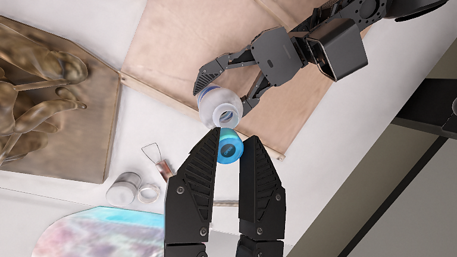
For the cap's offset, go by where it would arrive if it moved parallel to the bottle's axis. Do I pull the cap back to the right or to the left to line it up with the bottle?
right
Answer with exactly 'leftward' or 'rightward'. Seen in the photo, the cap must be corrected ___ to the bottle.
rightward
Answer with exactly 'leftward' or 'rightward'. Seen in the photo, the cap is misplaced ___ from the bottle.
leftward
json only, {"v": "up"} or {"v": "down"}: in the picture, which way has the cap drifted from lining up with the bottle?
{"v": "down"}
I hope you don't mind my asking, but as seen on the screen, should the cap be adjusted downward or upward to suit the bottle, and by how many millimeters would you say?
Upward, 13.1 mm
